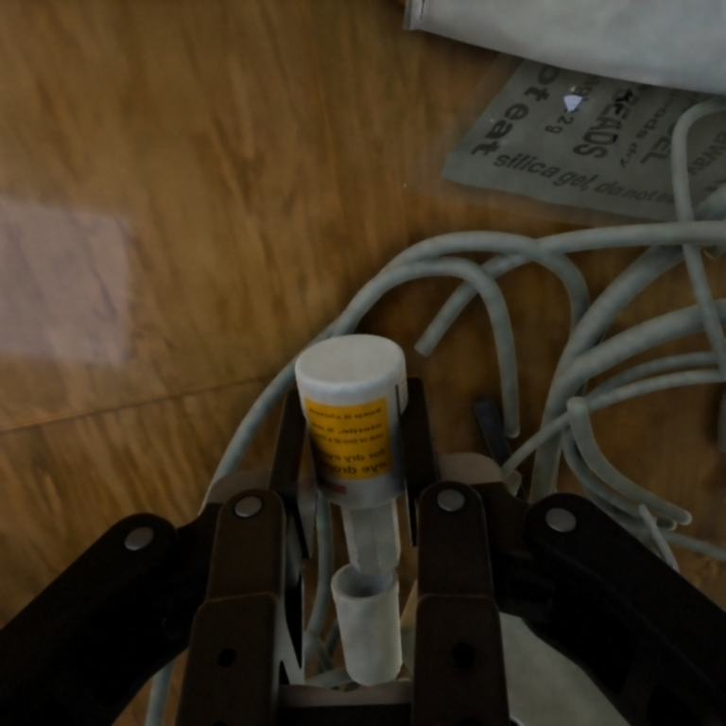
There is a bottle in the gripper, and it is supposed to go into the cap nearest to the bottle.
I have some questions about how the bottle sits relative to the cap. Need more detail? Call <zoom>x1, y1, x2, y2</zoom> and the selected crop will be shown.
<zoom>240, 360, 530, 650</zoom>
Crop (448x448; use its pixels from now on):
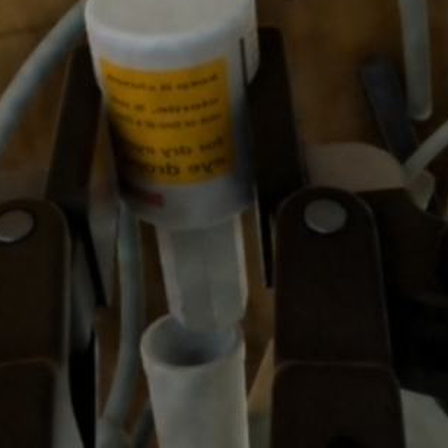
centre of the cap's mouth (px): [191, 337]
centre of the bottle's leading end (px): [208, 301]
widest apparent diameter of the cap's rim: 86 px
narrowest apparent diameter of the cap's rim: 53 px
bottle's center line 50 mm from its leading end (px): [179, 77]
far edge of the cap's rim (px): [189, 312]
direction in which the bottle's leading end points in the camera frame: [0.10, 0.87, 0.47]
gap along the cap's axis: 7 mm
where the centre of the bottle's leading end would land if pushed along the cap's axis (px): [212, 336]
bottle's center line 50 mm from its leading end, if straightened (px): [181, 43]
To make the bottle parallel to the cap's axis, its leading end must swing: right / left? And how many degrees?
left, 1°
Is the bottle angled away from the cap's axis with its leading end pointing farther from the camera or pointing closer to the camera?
farther
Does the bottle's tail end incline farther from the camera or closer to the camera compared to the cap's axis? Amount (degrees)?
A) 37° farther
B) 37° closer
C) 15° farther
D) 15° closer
D
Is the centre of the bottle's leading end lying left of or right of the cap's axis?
right
